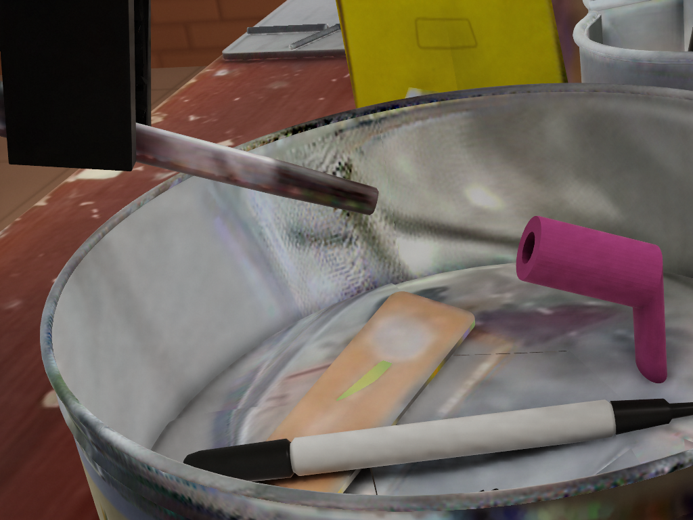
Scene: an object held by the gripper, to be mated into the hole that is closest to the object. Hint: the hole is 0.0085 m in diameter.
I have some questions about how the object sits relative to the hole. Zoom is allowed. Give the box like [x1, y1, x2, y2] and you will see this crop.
[220, 50, 580, 410]
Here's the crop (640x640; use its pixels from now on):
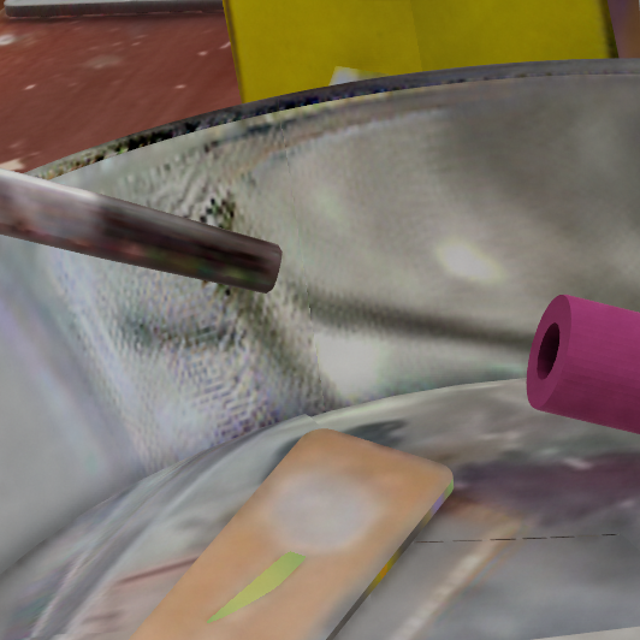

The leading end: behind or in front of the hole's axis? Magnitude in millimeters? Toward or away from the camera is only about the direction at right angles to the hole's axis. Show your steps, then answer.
Leading end at (276, 270), hole at (548, 351)
Gap along the axis ≈ 40.8 mm
Pushed straight in, it lands at (548, 336)
Its miss has a component of 3.9 px away from the viewer
Scale that way ≈ 2.14 px/mm
Offset = 3.9 / 2.14 = 1.8 mm
=> Behind, 1.8 mm

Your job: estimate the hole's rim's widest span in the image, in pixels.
59 px

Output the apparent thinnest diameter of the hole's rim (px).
18 px

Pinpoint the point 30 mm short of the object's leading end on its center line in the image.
(68, 218)

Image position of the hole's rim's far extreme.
(539, 349)

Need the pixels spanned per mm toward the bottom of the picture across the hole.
7.0

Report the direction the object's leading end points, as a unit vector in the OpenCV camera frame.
[0.97, 0.23, 0.11]

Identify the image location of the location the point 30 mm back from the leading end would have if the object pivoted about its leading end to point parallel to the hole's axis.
(69, 219)
